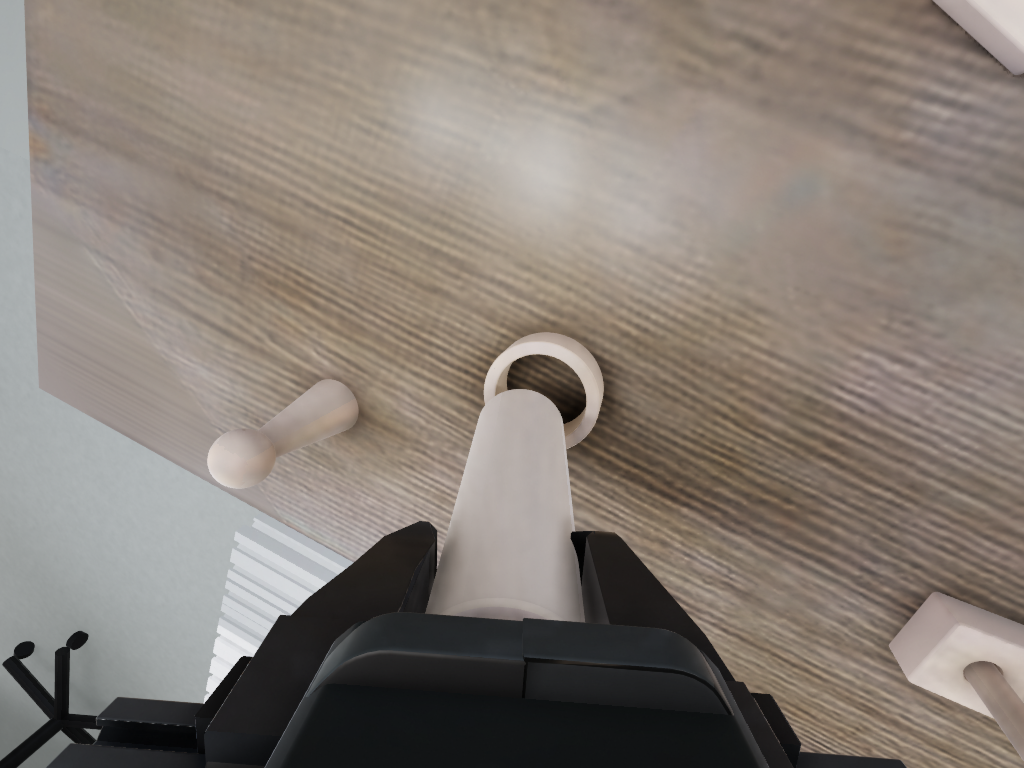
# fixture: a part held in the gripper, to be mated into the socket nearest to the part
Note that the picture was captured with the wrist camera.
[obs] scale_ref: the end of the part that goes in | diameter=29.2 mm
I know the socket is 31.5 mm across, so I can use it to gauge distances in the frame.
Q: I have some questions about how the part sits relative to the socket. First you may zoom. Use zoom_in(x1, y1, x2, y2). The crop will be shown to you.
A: zoom_in(310, 260, 750, 700)
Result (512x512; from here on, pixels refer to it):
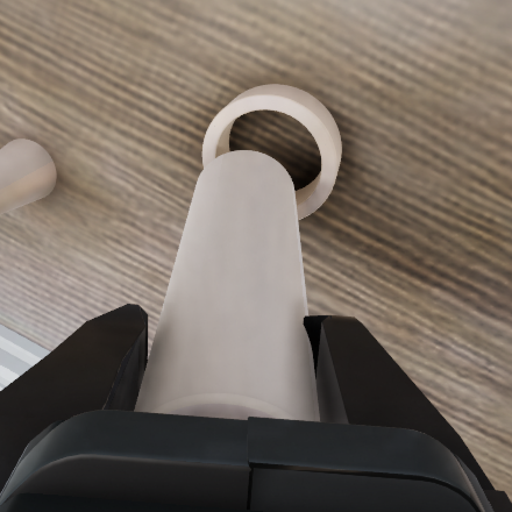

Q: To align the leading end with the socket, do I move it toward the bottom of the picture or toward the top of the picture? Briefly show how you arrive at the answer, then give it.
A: Leading end at [244, 195], socket at [267, 162]
Gap along the axis ≈ 5.3 mm
Pushed straight in, it lands at [249, 188]
Its miss has a component of 28.2 px toward the bottom of the picture
Scale that way ≈ 3.12 px/mm
Offset = 28.2 / 3.12 = 9.0 mm
Answer: up

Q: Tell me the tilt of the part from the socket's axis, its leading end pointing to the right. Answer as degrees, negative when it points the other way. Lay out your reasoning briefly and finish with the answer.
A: Leading end at [244, 195]
50 mm back along its center line: [236, 304]
If it were straight, that would be at [186, 289]
The difference has a component of 48.8 px to the right
At about 4.63 px/mm, that's 48.8 / 4.63 = 10.5 mm
Its tail end leans asin(10.5 / 50) = 12° that way, so its leading end points to the left
Answer: -12

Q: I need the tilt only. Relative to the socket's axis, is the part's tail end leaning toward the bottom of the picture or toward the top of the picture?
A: down
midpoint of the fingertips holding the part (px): [230, 376]
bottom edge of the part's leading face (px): [244, 239]
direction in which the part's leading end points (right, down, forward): [0.05, -0.36, 0.93]
